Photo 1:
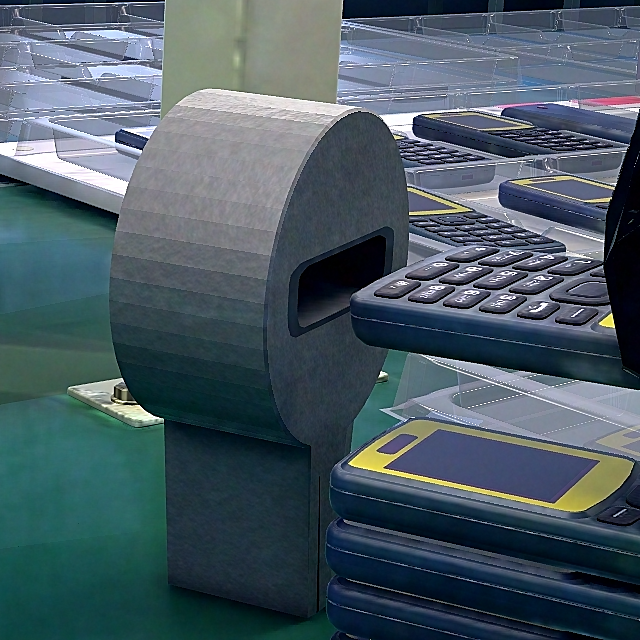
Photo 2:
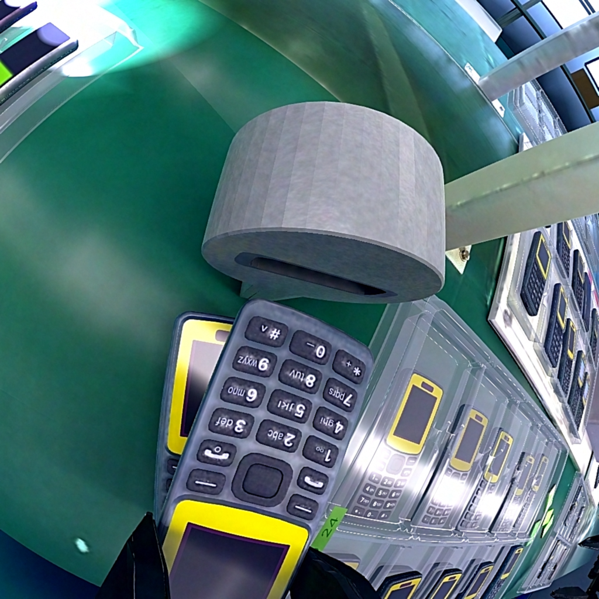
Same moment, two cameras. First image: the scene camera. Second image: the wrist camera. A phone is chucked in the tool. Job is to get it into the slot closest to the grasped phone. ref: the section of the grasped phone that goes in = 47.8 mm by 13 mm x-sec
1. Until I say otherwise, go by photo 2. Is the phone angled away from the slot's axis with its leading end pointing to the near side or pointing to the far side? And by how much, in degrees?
Far side, 11°

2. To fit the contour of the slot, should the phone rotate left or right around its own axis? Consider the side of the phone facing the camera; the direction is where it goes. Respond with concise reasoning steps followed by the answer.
Across its leading end, its midline runs from (265, 297) to (359, 341)
Matched to the slot, that would run from (267, 296) to (356, 341)
So it's rolled about 7° left
Final answer: Right

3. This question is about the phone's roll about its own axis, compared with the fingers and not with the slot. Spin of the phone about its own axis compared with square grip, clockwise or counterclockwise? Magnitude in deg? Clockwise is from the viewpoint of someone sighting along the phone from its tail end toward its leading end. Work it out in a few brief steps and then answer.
Across its leading end, its midline runs from (265, 297) to (359, 341)
Square in the fingers, that would run from (268, 295) to (355, 341)
So it's rolled about 9° counterclockwise
Final answer: Counterclockwise, 9°

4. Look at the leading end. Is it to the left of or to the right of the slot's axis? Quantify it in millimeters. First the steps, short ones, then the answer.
Leading end at (314, 320), slot at (321, 278)
Gap along the axis ≈ 14.3 mm
Pushed straight in, it lands at (320, 278)
Its miss has a component of 0.3 px left
Scale that way ≈ 2.97 px/mm
Offset = 0.3 / 2.97 = 0.1 mm
Final answer: Left, 0.1 mm

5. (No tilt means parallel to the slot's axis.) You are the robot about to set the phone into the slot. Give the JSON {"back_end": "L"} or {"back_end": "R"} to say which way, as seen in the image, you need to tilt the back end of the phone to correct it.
{"back_end": "R"}

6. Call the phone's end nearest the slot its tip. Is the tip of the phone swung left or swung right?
It's swung right.
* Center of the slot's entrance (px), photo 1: (343, 279)
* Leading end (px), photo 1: (399, 289)
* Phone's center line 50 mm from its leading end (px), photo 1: (582, 315)
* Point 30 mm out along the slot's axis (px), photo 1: (462, 299)
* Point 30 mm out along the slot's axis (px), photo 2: (308, 368)
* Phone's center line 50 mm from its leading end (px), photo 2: (261, 466)
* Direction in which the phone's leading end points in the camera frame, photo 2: [0.33, -0.88, 0.34]
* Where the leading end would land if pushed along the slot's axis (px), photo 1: (343, 279)

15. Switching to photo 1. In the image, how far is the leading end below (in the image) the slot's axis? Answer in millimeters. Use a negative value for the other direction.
0.0

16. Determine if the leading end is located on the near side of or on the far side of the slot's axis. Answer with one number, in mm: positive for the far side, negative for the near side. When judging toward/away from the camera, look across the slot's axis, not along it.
-0.1
